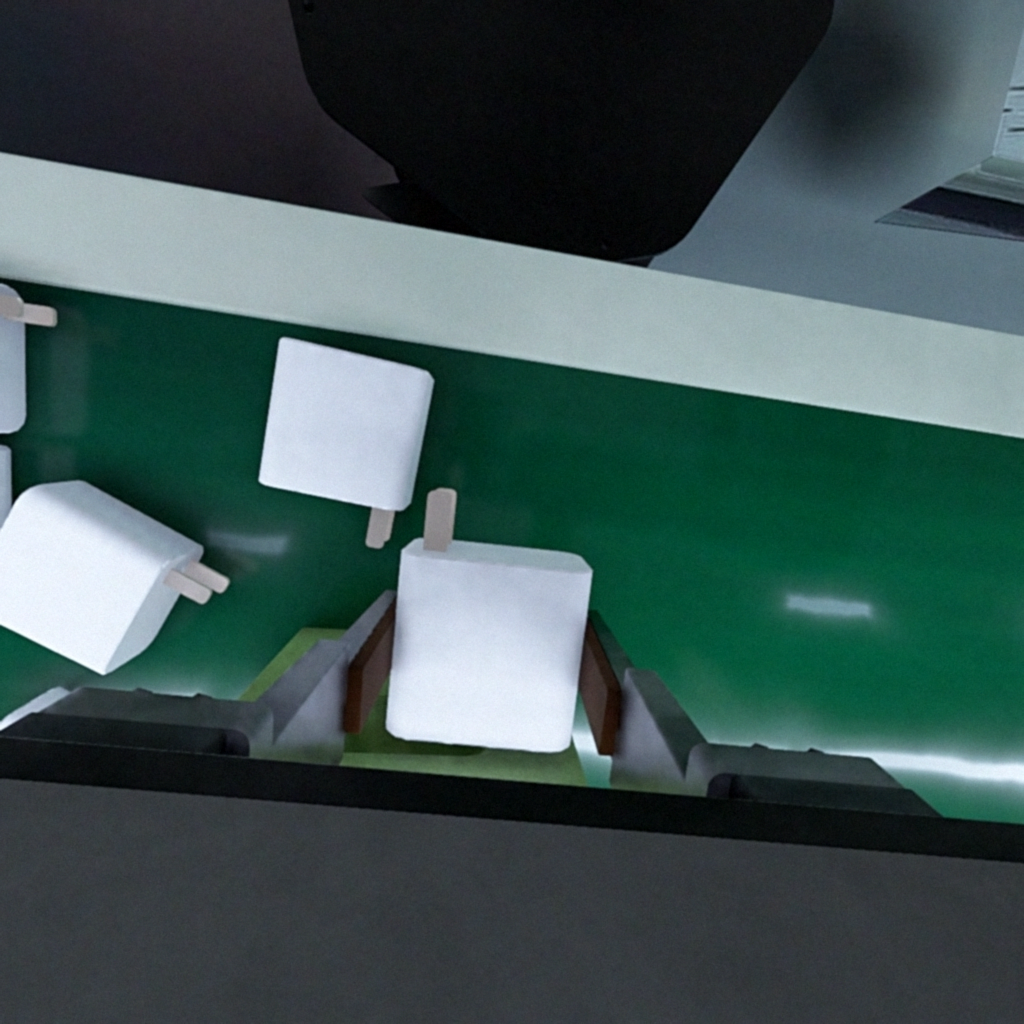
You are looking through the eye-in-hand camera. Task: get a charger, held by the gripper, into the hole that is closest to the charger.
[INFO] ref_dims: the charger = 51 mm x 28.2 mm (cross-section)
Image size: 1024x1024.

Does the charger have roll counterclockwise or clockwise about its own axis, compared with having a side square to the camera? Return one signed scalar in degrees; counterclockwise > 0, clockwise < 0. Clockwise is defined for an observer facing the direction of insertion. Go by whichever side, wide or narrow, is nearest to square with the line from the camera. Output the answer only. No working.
0.7
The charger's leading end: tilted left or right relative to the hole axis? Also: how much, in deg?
left, 1.9°
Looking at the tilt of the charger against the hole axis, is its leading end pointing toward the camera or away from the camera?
toward
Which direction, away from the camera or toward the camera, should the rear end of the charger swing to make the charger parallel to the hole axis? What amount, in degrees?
toward, 2.7°
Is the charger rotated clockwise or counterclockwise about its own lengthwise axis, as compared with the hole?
clockwise
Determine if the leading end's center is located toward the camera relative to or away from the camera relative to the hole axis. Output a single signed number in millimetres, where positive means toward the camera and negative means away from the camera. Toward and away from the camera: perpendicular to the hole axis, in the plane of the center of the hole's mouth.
3.1
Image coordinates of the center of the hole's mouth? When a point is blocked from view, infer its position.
(401, 722)
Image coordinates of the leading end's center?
(479, 720)
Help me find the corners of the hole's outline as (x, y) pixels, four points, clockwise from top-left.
(326, 692), (488, 699), (490, 757), (291, 750)
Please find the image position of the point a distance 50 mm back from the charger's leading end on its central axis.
(498, 551)
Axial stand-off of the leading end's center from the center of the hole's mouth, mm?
3.0 mm
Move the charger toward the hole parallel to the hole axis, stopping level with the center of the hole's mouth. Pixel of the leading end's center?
(479, 729)
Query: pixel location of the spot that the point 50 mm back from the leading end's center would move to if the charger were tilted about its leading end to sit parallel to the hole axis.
(493, 552)
